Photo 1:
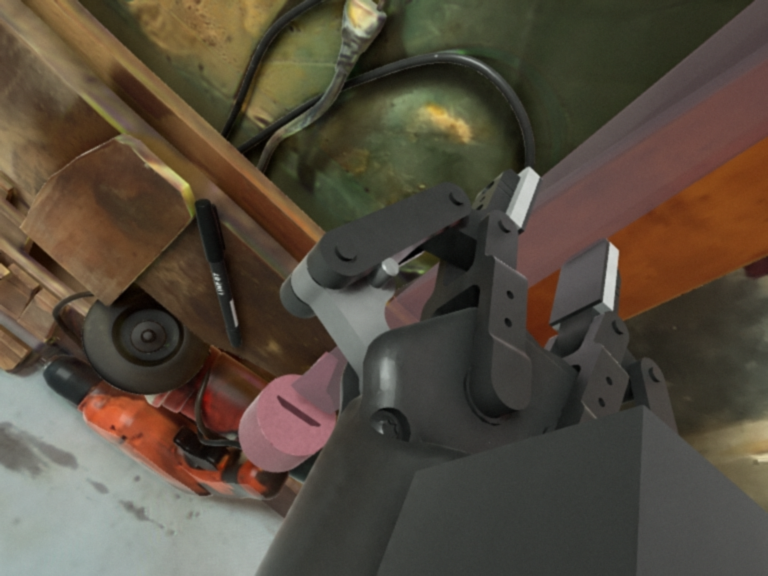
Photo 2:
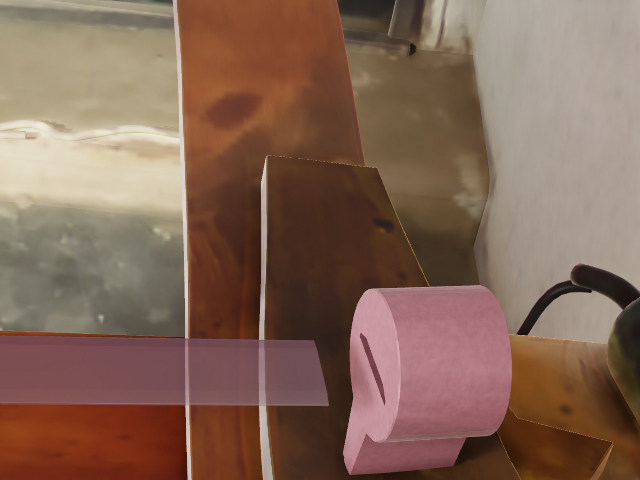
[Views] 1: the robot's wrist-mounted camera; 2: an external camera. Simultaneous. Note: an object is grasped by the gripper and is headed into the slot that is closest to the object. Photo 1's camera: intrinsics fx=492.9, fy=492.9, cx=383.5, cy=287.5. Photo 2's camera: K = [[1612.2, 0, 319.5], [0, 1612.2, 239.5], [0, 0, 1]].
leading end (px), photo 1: (310, 400)
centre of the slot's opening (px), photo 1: (298, 412)
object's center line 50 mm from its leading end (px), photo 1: (344, 375)
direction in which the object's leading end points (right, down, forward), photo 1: [-0.54, 0.47, 0.70]
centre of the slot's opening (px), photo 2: (373, 365)
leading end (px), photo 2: (321, 371)
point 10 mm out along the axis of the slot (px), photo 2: (348, 366)
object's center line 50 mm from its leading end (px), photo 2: (194, 370)
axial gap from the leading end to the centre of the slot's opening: 21.0 mm
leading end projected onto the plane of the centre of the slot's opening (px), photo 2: (372, 369)
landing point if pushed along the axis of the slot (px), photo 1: (299, 410)
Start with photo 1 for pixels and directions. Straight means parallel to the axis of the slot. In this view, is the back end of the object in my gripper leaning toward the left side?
No
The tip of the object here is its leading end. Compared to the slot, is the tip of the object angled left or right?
Left.
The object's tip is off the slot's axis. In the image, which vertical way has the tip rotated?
Up
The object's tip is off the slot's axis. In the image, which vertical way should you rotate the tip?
Down
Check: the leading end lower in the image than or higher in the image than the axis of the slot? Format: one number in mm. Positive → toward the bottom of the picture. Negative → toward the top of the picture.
-1.8
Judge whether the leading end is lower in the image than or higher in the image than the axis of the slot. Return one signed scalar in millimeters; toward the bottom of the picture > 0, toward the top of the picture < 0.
-1.8
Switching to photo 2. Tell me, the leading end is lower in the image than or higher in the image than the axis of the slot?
lower
